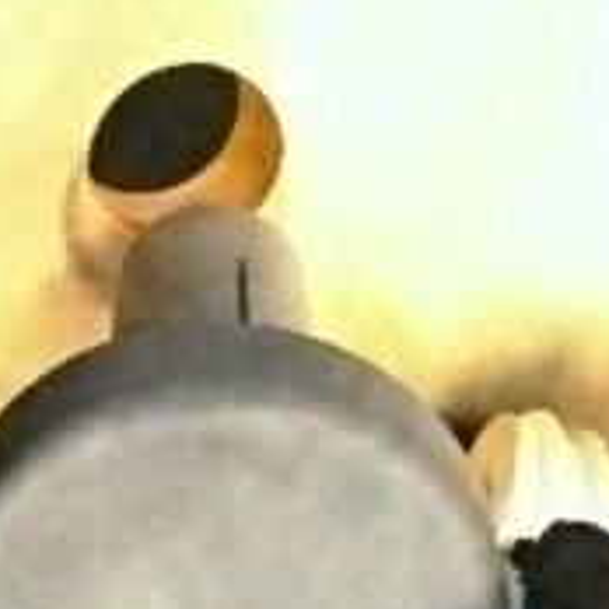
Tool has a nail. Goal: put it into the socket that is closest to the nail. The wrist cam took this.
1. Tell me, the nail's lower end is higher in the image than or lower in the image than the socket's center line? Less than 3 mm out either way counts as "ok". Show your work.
Leading end at [211, 290], socket at [186, 158]
Gap along the axis ≈ 9.7 mm
Pushed straight in, it lands at [177, 239]
Its miss has a component of 80.0 px down in the image
Scale that way ≈ 11.99 px/mm
Offset = 80.0 / 11.99 = 6.7 mm
=> lower
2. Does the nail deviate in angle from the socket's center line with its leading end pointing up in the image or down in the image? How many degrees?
down, 3 degrees
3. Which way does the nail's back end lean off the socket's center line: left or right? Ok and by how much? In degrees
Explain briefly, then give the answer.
Leading end at [211, 290]
30 mm back along its center line: [214, 467]
If it were straight, that would be at [339, 483]
The difference has a component of 120.9 px left
At about 15.2 px/mm, that's 120.9 / 15.2 = 8.0 mm
Its back end leans asin(8.0 / 30) = 15° that way, so its leading end points right
=> left, 15 degrees
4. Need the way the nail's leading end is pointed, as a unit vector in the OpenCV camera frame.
[0.02, -0.33, 0.94]
